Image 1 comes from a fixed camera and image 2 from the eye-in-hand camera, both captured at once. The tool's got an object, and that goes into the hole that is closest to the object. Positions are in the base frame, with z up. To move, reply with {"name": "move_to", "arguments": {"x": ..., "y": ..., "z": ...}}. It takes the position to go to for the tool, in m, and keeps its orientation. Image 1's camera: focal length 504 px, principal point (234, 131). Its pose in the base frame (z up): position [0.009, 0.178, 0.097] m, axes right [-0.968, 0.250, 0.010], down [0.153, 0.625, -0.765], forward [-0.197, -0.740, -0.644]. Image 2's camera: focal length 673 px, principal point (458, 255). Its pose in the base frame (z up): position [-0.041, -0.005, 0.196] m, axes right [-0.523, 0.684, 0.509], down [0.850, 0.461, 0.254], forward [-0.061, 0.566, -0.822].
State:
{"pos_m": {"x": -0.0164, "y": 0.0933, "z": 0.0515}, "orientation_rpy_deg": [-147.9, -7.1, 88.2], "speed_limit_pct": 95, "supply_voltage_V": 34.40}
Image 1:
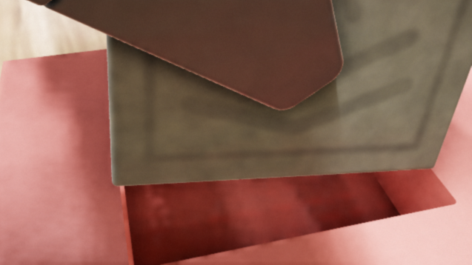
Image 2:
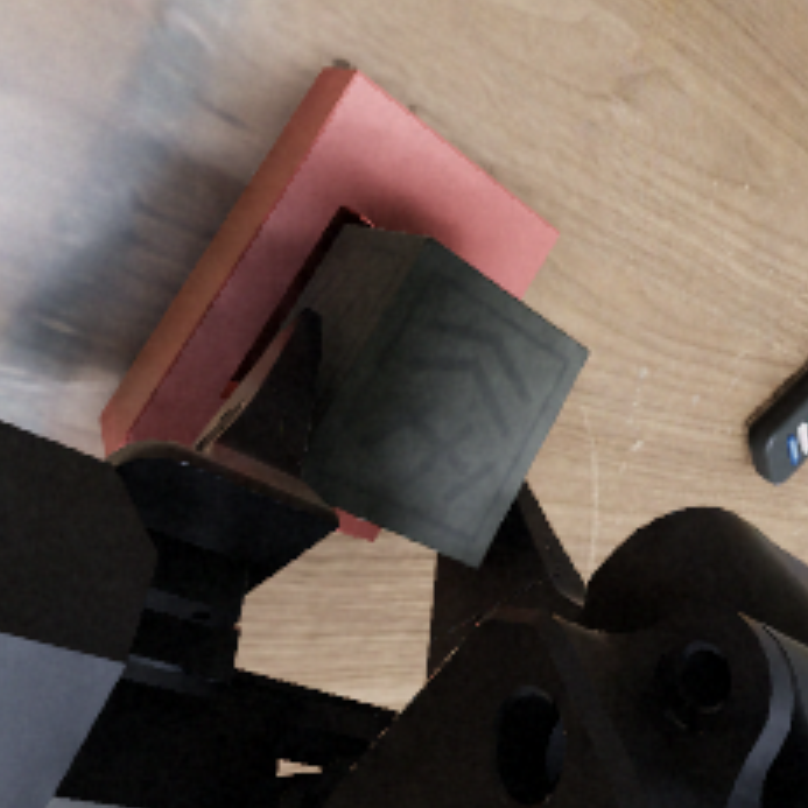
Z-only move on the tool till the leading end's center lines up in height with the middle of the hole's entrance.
{"name": "move_to", "arguments": {"x": -0.0164, "y": 0.0933, "z": 0.0438}}
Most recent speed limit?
95%
